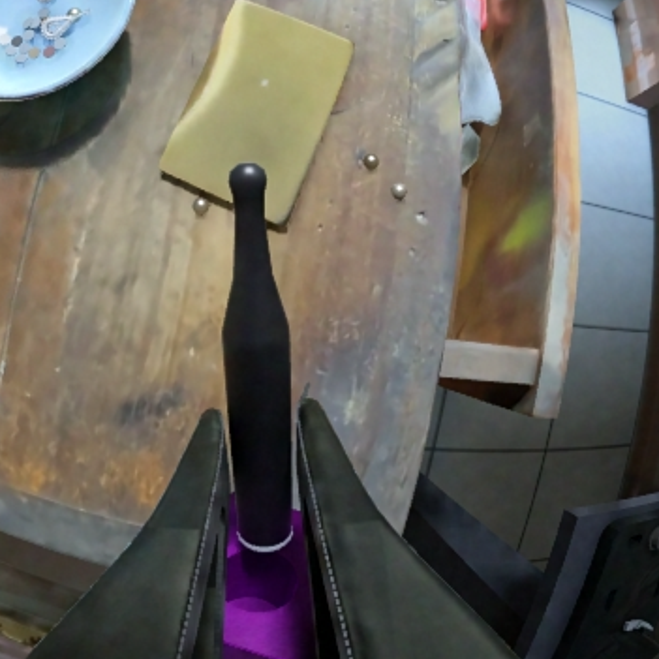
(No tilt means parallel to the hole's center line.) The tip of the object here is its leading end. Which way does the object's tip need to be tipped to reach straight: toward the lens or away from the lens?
Away from the lens, by 5°.
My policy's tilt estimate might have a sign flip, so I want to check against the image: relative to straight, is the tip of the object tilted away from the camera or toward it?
The tip is tilted toward the camera.
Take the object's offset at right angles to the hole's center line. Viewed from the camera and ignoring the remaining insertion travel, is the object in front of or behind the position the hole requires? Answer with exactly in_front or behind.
behind
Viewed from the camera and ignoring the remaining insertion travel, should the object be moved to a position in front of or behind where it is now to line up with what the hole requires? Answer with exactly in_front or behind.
in_front
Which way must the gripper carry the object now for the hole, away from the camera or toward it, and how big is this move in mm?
Toward the camera, 10.2 mm.
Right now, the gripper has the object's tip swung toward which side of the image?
Right
